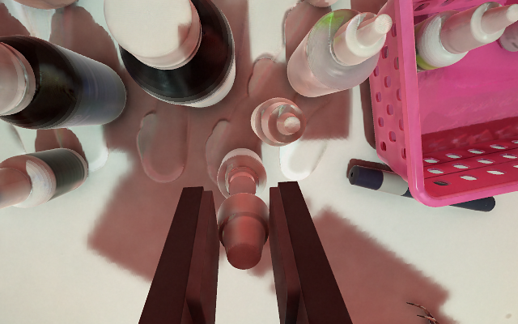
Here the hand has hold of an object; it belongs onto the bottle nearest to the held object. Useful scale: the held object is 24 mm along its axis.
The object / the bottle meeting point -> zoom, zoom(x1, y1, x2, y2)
zoom(160, 120, 310, 270)
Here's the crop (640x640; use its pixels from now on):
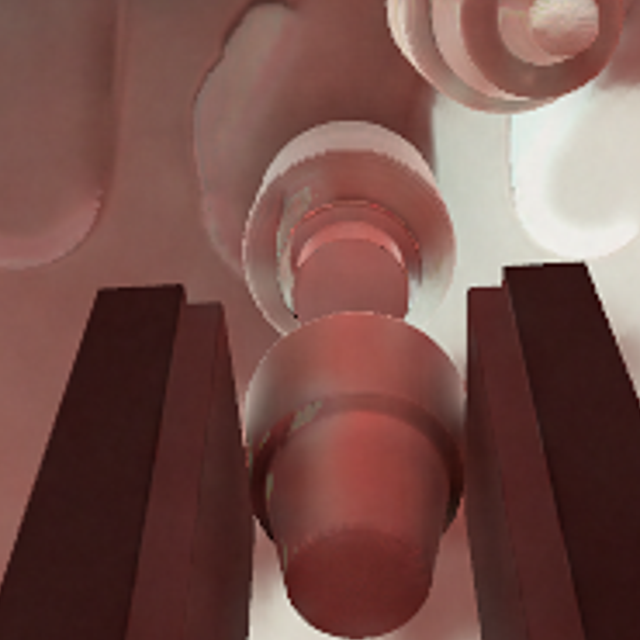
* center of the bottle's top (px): (351, 295)
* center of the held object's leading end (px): (356, 409)
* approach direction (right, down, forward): [-0.07, -0.18, 0.98]
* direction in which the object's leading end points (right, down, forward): [-0.07, -0.31, 0.95]
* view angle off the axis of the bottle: 16 degrees
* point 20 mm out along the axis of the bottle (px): (351, 350)
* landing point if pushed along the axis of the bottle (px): (353, 298)
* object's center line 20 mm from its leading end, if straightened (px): (358, 515)
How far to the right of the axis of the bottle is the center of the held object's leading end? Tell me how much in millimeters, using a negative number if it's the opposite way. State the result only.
0.3
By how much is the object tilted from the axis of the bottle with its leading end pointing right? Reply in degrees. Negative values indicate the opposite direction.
0
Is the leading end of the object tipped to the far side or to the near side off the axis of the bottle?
near side
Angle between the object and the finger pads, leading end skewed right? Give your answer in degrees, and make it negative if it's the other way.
0
